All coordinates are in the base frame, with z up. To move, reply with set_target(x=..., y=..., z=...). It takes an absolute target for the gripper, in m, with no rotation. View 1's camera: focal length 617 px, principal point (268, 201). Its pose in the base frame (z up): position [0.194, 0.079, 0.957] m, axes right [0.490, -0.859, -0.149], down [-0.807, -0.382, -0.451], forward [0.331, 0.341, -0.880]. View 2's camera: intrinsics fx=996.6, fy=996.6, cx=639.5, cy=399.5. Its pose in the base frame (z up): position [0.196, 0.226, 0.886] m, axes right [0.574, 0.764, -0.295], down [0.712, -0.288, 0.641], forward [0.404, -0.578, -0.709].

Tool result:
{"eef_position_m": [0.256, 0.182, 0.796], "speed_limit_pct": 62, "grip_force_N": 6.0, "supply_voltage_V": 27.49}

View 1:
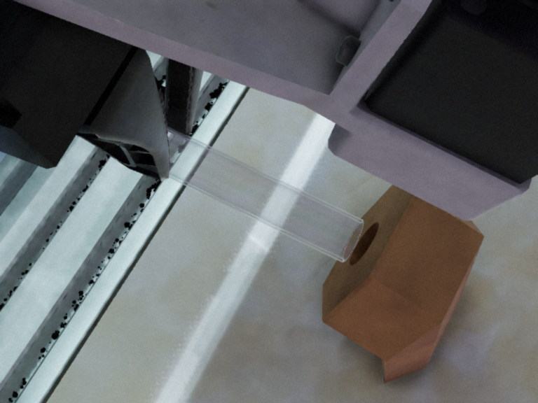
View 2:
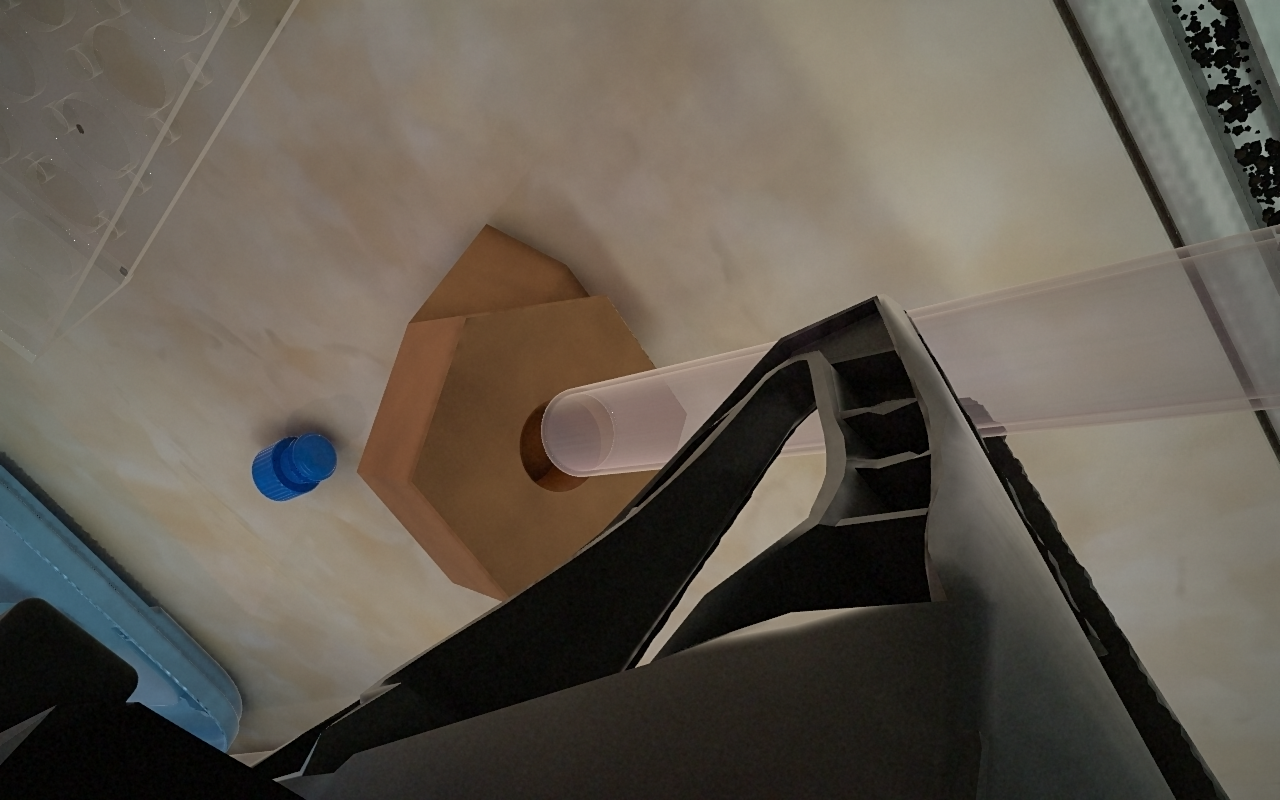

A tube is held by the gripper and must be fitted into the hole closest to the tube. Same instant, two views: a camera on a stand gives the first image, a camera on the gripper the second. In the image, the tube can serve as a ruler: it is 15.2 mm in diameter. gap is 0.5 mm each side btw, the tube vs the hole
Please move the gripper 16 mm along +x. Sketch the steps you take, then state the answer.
Now at [0.256, 0.182, 0.796]
Move by [0.016, 0.000, 0.000]
x: 0.256 + 0.016 = 0.272
y: 0.182 + 0.000 = 0.182
z: 0.796 + 0.000 = 0.796
Answer: set_target(x=0.272, y=0.182, z=0.796)
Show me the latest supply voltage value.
27.49 V
